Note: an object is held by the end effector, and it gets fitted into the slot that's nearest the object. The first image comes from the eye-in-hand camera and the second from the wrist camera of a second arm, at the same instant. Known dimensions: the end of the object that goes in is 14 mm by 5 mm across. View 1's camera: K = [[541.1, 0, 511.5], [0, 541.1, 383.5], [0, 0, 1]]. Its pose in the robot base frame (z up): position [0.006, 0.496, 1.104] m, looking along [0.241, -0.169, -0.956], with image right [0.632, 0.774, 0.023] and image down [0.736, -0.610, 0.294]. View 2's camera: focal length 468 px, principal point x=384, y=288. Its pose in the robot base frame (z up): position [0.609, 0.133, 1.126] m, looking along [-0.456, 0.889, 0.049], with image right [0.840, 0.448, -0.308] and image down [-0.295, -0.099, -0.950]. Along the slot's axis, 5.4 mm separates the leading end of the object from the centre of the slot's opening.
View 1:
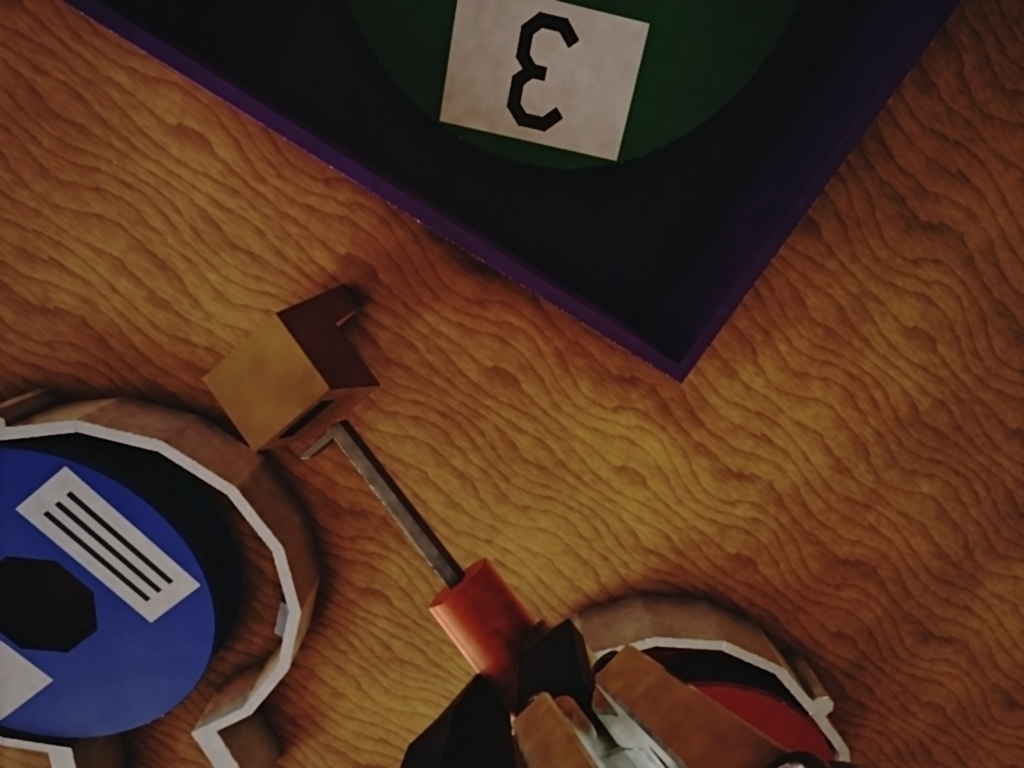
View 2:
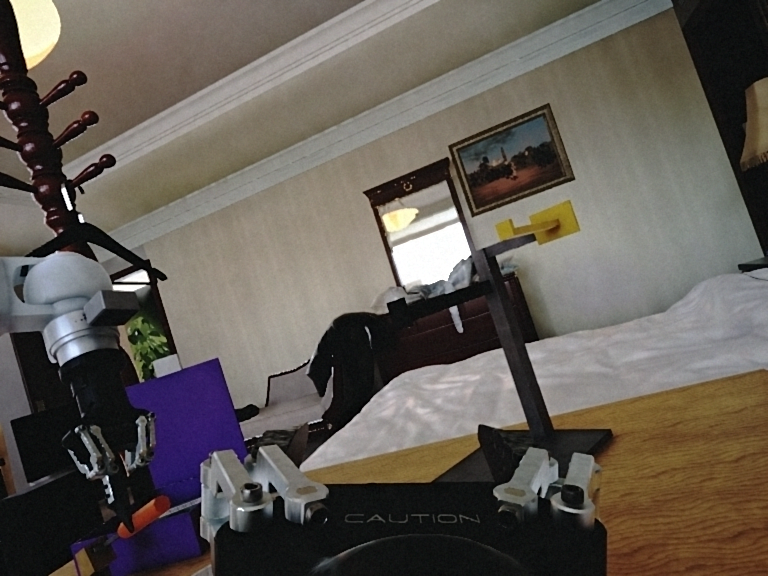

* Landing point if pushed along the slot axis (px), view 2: x=97, y=549
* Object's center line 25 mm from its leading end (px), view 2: x=110, y=539
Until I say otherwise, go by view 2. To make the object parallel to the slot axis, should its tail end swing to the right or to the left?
Left
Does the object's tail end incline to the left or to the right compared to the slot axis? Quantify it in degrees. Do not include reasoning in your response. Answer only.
2° right
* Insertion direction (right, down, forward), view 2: [-0.69, 0.59, 0.41]
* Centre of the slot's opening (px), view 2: x=97, y=546
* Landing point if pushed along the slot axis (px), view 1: x=310, y=419
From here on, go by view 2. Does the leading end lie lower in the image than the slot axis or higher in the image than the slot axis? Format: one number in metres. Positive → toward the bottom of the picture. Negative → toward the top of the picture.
0.002
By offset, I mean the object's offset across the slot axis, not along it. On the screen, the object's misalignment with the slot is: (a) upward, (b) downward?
(b) downward
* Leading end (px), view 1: x=322, y=436
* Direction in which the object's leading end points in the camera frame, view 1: [-0.62, -0.78, 0.05]
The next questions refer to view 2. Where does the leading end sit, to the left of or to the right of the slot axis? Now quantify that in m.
0.002 m right
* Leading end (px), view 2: x=100, y=547
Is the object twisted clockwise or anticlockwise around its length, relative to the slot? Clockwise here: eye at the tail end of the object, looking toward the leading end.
Clockwise
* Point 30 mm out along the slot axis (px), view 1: x=376, y=516
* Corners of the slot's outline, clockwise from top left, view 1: x=277, y=439, x=322, y=401, x=335, y=399, x=292, y=435
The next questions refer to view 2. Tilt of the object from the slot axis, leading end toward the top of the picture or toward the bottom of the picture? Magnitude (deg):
1° up
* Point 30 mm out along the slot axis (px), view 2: x=109, y=536
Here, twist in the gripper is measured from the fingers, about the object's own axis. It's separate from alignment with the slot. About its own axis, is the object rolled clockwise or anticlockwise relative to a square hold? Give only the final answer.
Anticlockwise
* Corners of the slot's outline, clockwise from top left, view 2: x=89, y=548, x=103, y=540, x=105, y=545, x=91, y=553
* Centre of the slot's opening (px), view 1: x=306, y=419
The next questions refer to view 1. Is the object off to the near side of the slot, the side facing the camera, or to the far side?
far
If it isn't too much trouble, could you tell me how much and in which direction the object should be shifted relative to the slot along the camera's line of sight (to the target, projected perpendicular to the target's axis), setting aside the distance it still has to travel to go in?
3 mm toward the camera
